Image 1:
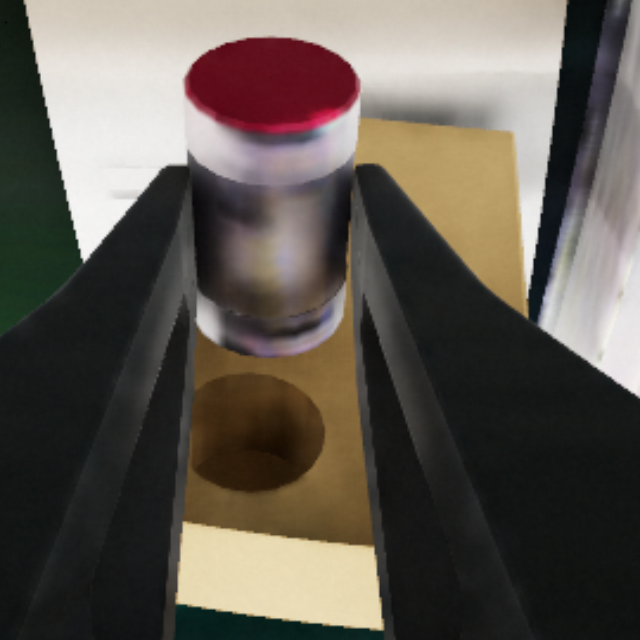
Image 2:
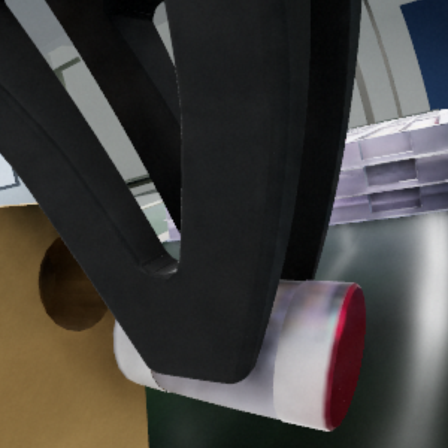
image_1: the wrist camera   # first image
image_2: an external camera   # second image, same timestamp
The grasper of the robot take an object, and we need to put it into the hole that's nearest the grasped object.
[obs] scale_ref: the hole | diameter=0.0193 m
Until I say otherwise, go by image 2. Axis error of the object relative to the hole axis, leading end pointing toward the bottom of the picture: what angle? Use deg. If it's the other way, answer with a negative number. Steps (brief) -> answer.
Leading end at [149, 327]
30 mm back along its center line: [324, 354]
If it were straight, that would be at [322, 338]
The difference has a component of 17.5 px toward the bottom of the picture
At about 7.85 px/mm, that's 17.5 / 7.85 = 2.2 mm
Its rear end leans asin(2.2 / 30) = 4° that way, so its leading end points toward the top of the picture
=> -4
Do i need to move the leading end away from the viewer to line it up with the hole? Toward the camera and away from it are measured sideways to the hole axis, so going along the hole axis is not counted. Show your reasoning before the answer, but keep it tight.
Image 2: leading end at [149, 327], hole at [79, 281]
Image 1: leading end at [267, 306], hole at [249, 430]
Let g be the gap along the axis, d the offset away from image 2's camera, and s the offset downward in image 2
s ≈ 7.6 mm
In image 2 it looks 11.8 mm out along the axis: 0.65 g + 0.76 d - 0.05 s = 11.8
In image 1 it looks 1.5 mm across the axis (right is positive): -0.94 d + 0.35 s = 1.5
Solving: g = 17.3 mm, d = 1.2 mm
=> No
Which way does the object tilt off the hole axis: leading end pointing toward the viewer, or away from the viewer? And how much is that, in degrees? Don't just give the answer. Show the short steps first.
Leading end at [149, 327]
30 mm back along its center line: [324, 354]
If it were straight, that would be at [322, 338]
The difference has a component of 3.8 px away from the viewer
At about 2.42 px/mm, that's 3.8 / 2.42 = 1.6 mm
Its rear end leans asin(1.6 / 30) = 3° that way, so its leading end points toward the viewer
=> Toward, 3°
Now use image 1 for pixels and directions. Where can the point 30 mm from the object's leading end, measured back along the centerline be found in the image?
[271, 107]
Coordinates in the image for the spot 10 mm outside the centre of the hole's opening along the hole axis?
[251, 387]
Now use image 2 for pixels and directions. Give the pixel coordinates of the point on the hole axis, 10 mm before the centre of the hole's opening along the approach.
[116, 281]
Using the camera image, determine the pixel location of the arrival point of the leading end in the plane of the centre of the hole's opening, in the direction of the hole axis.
[81, 320]
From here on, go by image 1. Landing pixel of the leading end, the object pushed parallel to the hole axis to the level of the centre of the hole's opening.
[263, 385]
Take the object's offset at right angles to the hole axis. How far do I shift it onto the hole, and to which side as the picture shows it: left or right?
1.5 mm to the left
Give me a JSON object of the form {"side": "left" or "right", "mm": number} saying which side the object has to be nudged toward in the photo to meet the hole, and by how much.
{"side": "left", "mm": 1.5}
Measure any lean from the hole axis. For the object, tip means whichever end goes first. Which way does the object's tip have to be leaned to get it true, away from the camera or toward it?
Away
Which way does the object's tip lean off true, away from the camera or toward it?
Toward
